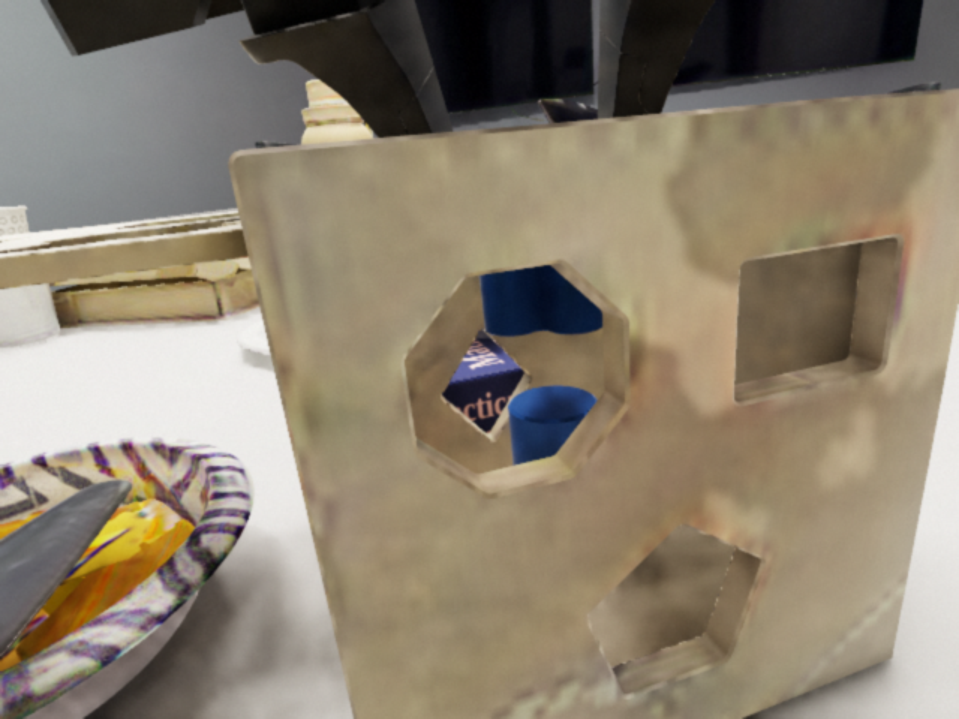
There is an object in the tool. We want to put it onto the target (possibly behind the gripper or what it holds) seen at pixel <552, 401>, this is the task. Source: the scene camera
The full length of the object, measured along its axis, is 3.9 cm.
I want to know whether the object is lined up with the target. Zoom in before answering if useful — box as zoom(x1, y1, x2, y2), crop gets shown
zoom(440, 210, 700, 470)
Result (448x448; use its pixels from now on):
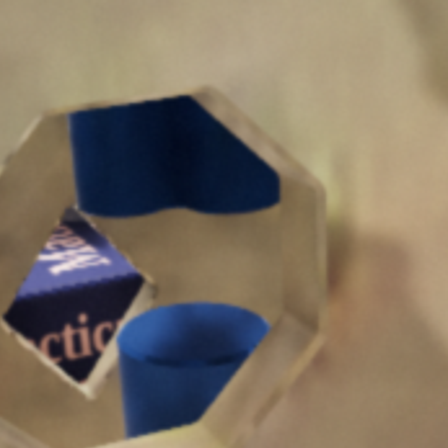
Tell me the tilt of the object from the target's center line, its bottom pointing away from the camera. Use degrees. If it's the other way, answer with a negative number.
+1
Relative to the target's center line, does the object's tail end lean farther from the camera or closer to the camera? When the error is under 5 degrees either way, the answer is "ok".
ok
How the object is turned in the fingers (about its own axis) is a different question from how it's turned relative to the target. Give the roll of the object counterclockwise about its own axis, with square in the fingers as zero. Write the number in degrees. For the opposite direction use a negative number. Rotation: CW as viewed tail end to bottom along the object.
-8
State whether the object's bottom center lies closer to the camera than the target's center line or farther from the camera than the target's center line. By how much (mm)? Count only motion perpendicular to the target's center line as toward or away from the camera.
Farther, 6 mm
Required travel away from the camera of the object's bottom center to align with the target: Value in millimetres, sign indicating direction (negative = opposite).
-6
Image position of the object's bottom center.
(186, 186)
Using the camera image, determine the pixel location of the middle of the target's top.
(193, 329)
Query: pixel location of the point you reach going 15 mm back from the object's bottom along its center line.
(180, 106)
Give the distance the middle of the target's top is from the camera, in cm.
18.1 cm
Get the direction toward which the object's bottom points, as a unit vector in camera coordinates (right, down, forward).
[0.11, 0.94, 0.33]
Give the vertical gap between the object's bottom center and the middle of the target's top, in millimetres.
26 mm
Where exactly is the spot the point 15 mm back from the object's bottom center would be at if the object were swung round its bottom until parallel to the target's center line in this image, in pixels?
(181, 106)
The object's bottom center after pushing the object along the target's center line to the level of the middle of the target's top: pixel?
(193, 316)
